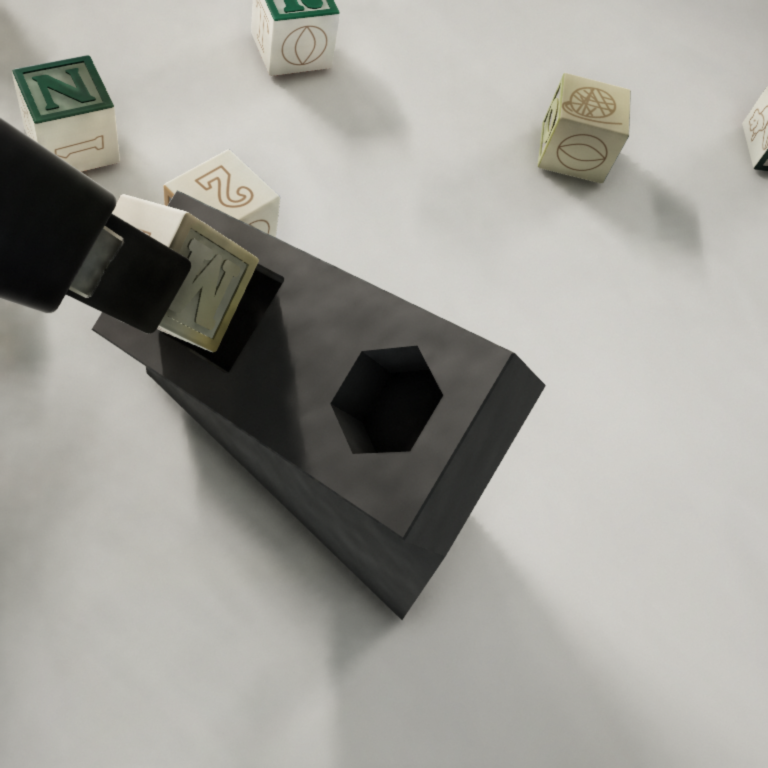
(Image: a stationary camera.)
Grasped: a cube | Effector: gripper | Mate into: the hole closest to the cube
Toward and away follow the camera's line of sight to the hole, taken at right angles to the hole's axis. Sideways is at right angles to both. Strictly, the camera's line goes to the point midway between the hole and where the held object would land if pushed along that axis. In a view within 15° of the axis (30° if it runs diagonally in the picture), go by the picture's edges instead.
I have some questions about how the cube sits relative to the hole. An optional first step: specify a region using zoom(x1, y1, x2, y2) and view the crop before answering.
zoom(70, 200, 310, 440)
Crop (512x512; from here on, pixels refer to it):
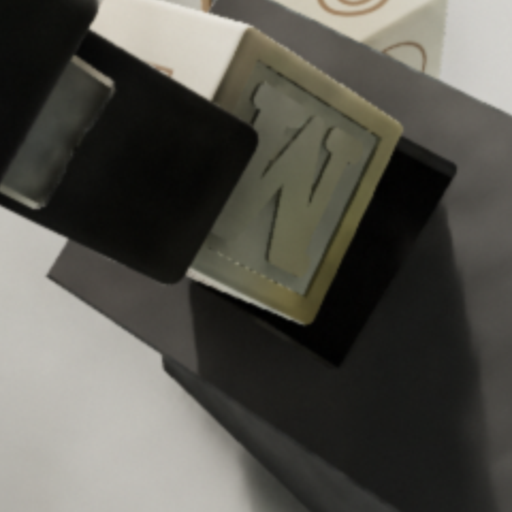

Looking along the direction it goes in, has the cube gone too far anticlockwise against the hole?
Yes

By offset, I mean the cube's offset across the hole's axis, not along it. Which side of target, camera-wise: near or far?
Far.

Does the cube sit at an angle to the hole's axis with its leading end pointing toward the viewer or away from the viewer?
toward

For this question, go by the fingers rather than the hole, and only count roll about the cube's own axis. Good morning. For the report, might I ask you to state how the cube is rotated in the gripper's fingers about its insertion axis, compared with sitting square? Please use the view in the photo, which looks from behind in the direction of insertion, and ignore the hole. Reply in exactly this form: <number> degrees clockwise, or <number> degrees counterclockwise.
7 degrees counterclockwise

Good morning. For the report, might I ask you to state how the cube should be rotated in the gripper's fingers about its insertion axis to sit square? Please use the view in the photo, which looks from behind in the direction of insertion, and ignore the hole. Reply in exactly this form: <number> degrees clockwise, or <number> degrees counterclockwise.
7 degrees clockwise
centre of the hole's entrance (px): (319, 224)
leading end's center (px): (288, 201)
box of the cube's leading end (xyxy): [176, 83, 408, 329]
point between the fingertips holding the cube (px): (130, 159)
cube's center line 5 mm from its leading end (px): (263, 187)
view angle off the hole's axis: 44°
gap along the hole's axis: 3 mm
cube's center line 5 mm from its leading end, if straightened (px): (266, 187)
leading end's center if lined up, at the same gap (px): (305, 215)
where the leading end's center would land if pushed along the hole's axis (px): (302, 210)
